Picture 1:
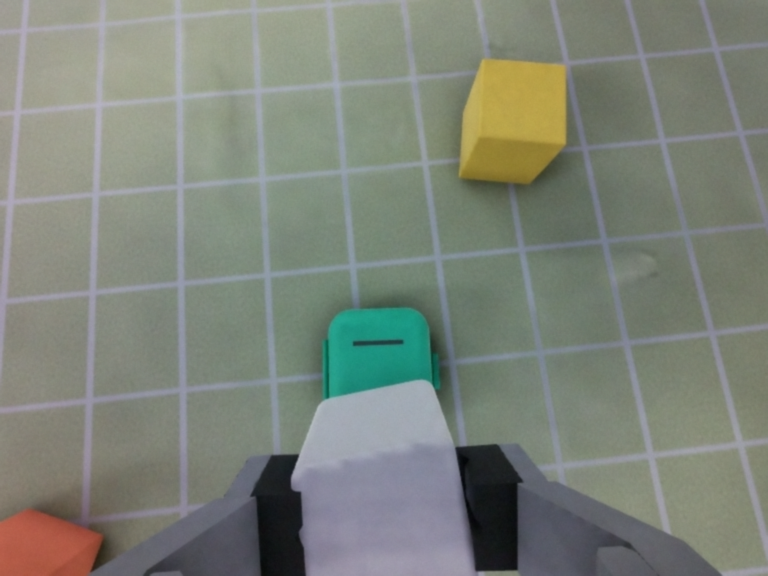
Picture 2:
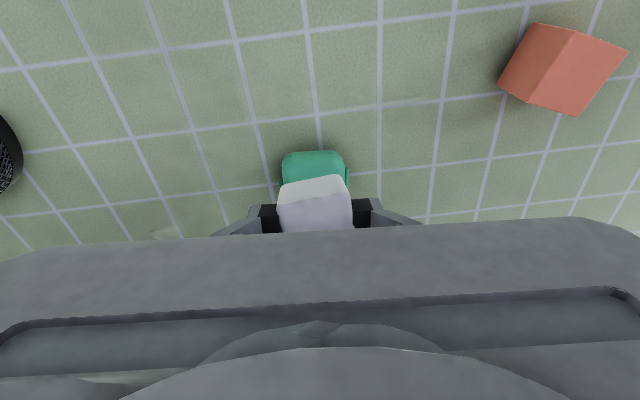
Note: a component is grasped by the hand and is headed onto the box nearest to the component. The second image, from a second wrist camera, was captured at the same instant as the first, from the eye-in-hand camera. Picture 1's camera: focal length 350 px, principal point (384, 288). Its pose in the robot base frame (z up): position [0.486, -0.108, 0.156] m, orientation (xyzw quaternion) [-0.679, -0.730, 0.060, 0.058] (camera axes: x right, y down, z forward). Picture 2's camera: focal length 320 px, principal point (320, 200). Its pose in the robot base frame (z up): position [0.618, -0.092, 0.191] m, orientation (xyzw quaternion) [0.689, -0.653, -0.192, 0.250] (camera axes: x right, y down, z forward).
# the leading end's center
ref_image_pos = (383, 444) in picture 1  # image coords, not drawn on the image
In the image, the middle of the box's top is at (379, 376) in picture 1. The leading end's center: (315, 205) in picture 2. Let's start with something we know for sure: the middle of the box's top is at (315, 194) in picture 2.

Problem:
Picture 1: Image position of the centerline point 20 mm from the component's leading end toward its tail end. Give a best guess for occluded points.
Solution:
(386, 487)
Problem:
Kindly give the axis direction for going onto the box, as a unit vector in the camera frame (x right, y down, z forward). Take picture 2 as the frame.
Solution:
[-0.06, -0.59, 0.80]
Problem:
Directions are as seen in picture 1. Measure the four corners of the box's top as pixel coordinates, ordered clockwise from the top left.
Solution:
(331, 316), (422, 313), (430, 438), (333, 443)
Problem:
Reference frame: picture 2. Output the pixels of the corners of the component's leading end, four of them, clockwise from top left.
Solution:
(278, 183), (340, 171), (350, 224), (293, 235)
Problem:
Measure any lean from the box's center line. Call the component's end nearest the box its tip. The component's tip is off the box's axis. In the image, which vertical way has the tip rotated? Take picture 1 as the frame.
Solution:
Up
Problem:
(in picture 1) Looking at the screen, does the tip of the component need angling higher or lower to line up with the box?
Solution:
Lower
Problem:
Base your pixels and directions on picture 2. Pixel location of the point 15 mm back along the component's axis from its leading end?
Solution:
(316, 218)
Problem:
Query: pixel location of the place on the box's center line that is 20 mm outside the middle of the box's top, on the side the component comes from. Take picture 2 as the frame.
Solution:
(317, 213)
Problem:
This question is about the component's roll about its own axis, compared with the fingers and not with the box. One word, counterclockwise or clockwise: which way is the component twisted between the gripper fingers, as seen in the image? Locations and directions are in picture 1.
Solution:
counterclockwise
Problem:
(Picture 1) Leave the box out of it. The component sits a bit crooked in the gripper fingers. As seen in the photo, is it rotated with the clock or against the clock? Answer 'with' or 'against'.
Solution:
against
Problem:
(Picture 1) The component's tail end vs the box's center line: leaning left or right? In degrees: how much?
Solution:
2° right
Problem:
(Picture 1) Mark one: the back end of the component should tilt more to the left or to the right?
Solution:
left
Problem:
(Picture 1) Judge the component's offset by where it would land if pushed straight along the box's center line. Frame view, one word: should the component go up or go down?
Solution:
up
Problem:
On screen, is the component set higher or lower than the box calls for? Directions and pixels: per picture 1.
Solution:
lower
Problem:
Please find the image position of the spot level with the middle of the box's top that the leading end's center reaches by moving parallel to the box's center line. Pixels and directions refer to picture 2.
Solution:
(313, 173)
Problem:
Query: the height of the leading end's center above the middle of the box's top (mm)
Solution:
32.3
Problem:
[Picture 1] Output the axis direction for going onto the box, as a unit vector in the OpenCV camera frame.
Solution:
[0.00, 0.17, 0.99]
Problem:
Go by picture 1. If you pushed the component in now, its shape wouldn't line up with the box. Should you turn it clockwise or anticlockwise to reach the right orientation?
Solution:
Turn it clockwise.
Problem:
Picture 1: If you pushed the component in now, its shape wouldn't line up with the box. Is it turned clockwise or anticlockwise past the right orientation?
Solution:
It's turned anticlockwise past it.
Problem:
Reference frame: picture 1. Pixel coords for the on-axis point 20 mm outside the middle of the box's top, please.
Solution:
(379, 381)
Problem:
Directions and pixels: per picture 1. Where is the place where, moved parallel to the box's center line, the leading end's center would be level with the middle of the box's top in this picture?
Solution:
(383, 420)
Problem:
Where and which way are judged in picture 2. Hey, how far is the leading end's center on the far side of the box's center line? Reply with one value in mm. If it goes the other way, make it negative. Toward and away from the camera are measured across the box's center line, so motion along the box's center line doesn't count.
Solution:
-16.0
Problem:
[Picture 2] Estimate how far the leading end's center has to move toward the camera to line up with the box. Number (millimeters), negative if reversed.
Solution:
-16.0
